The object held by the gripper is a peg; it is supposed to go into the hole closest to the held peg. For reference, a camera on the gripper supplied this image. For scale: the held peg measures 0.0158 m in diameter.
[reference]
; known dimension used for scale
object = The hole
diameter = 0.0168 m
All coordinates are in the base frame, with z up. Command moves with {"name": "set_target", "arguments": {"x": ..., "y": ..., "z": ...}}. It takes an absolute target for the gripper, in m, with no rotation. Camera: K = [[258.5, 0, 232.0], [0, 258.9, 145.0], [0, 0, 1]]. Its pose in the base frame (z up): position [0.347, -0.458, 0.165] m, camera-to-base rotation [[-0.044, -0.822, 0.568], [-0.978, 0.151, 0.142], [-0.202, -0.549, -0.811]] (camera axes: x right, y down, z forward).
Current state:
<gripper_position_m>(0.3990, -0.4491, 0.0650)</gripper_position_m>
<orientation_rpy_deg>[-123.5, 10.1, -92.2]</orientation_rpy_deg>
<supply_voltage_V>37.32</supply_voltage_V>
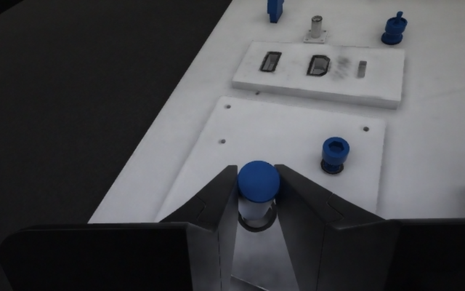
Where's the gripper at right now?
(0.3990, -0.4491, 0.0650)
